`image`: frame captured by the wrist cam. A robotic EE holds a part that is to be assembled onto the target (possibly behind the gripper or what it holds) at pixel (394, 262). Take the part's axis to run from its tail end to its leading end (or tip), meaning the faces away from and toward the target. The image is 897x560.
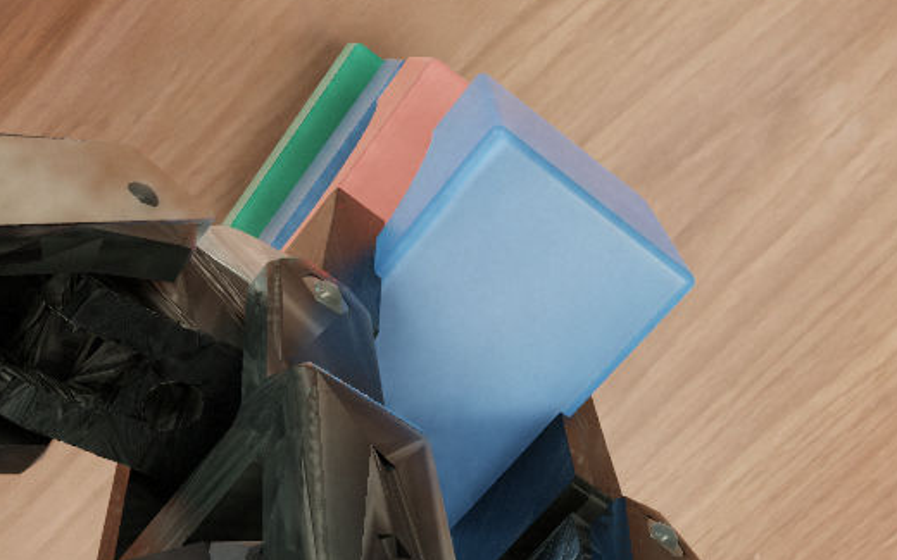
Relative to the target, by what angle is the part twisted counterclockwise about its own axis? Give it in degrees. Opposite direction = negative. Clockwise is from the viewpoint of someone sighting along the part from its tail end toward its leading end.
0

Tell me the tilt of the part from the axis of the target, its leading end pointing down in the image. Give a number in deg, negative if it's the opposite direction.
-10
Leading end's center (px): [422, 305]
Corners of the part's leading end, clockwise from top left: [480, 67], [649, 201], [373, 508], [213, 401]
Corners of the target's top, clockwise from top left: [434, 52], [577, 165], [356, 456], [210, 359]
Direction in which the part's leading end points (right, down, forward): [0.02, -0.39, 0.92]

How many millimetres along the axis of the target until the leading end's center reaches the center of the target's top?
Can't tell exactly when looking along the axis: roughly 15 to 35 mm. A side view would help.
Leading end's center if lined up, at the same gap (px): [419, 301]
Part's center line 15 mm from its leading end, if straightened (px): [439, 331]
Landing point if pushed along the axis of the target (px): [396, 265]
